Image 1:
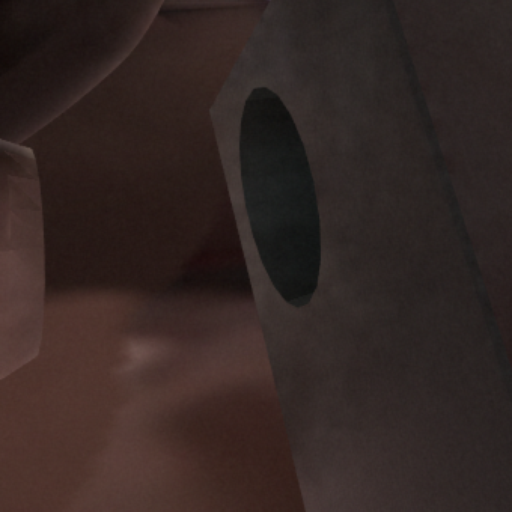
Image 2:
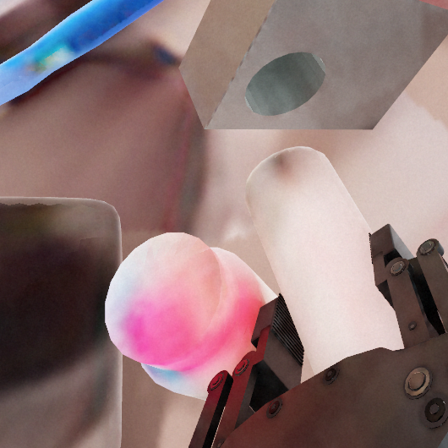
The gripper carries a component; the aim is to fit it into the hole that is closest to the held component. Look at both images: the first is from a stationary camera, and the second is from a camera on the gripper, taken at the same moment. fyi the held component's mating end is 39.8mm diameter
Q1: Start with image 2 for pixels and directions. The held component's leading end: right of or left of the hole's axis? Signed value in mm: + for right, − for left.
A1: -20.2

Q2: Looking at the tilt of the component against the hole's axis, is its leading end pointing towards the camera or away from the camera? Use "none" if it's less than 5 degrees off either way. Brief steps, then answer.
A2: If it were straight, the component would be seen about 62° from end-on
It's seen about 55° from end-on
Its tail end leans 62 - 55 = 7° towards the camera, so its leading end points away from the camera
Final answer: Away

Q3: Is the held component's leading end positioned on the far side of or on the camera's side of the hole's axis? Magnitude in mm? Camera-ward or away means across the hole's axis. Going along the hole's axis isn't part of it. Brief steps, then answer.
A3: Image 2: leading end at x=285, y=175, hole at x=286, y=85
Image 1: leading end at x=31, y=250, hole at x=275, y=196
Let g be the gap along the axis, d the offset away from image 2's camera, and s the offset to the right in image 2
s ≈ -20.2 mm
In image 2 it looks 33.4 mm out along the axis: 0.79 g + 0.61 d + 0.04 s = 33.4
In image 1 it looks -0.3 mm across the axis (down is positive): 0.85 d + 0.53 s = -0.3
Solving: g = 33.8 mm, d = 12.2 mm
Final answer: 12.2 mm to the far side
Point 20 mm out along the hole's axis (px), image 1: x=146, y=225
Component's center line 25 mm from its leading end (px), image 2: x=308, y=222
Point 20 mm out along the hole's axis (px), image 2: x=305, y=116
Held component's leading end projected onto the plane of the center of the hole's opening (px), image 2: x=256, y=119
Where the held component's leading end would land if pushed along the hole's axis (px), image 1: x=240, y=202

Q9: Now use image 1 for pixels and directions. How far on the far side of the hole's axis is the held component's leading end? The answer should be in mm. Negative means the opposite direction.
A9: 23.6

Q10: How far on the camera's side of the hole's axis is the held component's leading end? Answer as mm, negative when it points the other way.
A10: -23.6
